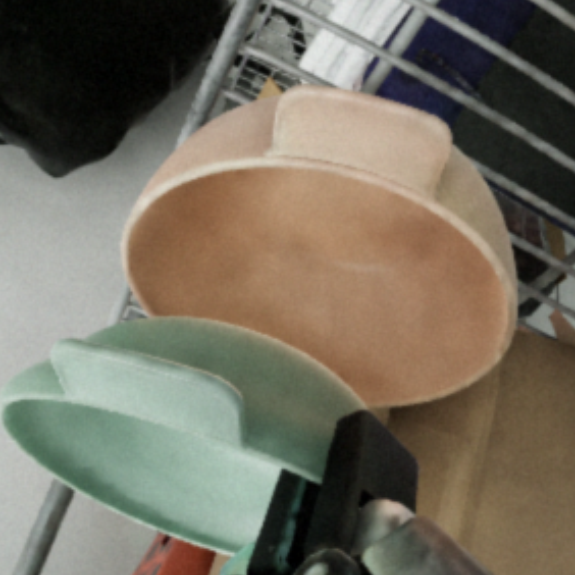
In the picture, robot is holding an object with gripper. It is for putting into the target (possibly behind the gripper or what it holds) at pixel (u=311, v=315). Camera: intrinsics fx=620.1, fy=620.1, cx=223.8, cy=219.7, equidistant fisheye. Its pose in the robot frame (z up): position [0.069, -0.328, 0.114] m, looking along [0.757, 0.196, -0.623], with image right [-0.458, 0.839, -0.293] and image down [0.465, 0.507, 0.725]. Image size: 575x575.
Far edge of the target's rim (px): (282, 393)
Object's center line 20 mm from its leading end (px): (213, 449)
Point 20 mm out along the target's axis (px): (295, 373)
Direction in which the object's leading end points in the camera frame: [0.31, -0.72, 0.63]
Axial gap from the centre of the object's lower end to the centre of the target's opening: 22.0 mm
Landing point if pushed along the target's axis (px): (254, 330)
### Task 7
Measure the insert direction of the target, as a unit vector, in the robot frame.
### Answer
[0.00, 0.00, -1.00]
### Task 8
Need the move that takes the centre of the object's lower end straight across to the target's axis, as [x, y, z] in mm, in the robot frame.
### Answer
[-22.9, 6.3, 0.0]
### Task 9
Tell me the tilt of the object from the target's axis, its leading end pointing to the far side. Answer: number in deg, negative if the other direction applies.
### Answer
0
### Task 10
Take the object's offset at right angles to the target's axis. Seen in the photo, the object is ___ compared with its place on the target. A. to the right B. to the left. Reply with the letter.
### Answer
B
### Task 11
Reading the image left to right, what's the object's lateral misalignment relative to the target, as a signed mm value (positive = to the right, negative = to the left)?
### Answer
-15.3 mm
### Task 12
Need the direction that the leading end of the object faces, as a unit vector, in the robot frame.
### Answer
[0.00, 0.02, -1.00]
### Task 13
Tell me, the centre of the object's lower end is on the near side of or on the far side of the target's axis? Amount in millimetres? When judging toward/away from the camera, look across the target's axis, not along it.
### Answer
18.2 mm to the far side
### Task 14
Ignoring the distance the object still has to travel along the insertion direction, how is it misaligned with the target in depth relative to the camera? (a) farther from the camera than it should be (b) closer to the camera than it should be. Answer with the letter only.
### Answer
a
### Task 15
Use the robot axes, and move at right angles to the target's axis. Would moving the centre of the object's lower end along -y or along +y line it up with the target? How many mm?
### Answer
6.3 mm +y
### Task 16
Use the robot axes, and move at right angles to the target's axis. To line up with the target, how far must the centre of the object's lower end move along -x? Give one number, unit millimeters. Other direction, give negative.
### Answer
22.9
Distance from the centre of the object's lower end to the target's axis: 23.8 mm
